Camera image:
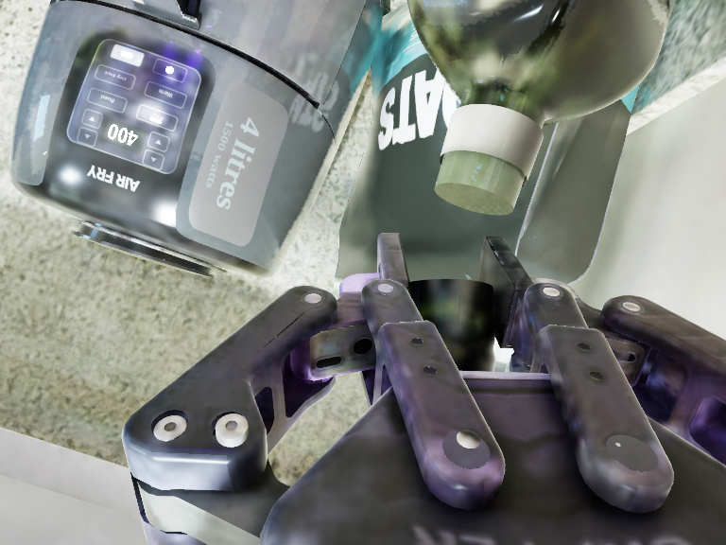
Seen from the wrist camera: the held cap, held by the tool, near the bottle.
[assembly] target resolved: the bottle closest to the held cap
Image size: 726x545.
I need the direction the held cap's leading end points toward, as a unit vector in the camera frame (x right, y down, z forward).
[0.03, -0.98, 0.22]
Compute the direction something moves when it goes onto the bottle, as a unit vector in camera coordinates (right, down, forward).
[0.32, -0.94, 0.09]
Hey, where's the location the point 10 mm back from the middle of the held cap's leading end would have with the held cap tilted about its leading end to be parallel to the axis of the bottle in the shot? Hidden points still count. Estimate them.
[434, 318]
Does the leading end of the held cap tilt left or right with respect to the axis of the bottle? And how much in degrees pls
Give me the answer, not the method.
17.9° left
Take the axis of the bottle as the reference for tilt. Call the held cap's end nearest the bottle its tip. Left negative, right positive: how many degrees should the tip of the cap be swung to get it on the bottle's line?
17.9°
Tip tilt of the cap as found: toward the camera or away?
As found, the tip is tilted 4.9° away from the camera.
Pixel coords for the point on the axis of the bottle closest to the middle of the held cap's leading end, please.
[443, 290]
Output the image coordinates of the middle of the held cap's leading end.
[444, 288]
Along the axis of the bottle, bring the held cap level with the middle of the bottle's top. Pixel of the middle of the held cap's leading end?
[474, 194]
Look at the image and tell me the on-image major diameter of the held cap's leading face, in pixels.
97
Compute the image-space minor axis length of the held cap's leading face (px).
18
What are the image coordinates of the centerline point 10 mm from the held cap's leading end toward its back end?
[444, 320]
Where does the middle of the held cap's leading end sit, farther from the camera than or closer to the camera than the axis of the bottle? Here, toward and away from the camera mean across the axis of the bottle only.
Closer
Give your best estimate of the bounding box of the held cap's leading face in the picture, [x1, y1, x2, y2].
[396, 278, 493, 297]
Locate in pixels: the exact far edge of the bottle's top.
[469, 210]
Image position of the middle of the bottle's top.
[473, 199]
